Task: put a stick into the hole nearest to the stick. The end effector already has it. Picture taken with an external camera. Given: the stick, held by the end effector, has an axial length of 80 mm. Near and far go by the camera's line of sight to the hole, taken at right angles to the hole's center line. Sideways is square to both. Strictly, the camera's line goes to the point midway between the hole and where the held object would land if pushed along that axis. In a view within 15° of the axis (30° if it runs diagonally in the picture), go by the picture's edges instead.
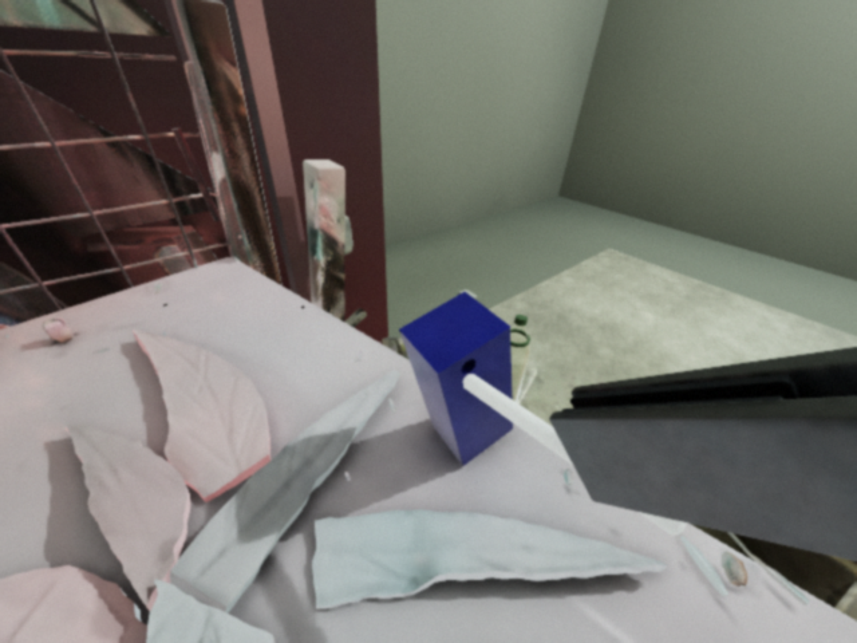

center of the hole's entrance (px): [468, 366]
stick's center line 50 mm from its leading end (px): [582, 459]
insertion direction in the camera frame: [-0.53, -0.52, 0.67]
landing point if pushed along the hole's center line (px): [460, 373]
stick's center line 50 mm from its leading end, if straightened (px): [561, 479]
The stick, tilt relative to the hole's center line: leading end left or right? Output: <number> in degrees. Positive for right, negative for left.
-11
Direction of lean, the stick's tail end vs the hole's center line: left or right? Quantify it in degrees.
right, 11°
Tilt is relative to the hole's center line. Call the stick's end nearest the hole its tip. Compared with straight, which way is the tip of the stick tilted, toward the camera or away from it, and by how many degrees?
Toward the camera, 9°
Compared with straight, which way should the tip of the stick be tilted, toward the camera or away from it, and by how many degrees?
Away from the camera, 9°
